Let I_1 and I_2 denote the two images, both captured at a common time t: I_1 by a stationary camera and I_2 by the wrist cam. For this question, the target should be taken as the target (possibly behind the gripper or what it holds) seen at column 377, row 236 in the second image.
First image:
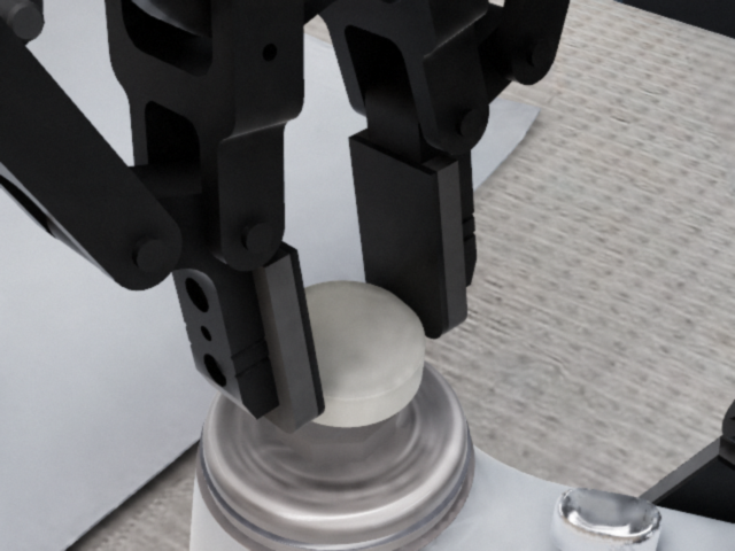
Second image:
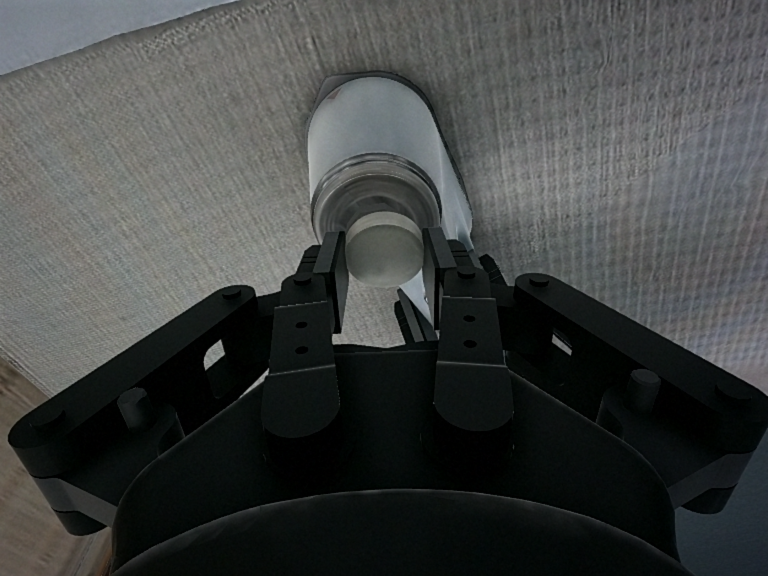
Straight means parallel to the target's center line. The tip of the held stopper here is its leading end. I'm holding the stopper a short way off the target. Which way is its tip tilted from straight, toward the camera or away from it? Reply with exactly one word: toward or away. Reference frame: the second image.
toward

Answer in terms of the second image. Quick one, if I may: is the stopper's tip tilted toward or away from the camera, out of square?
Toward

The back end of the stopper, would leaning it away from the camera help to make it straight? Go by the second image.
No

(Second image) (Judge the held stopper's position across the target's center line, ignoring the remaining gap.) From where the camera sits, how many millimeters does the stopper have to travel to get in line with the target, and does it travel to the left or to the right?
2.7 mm, to the left
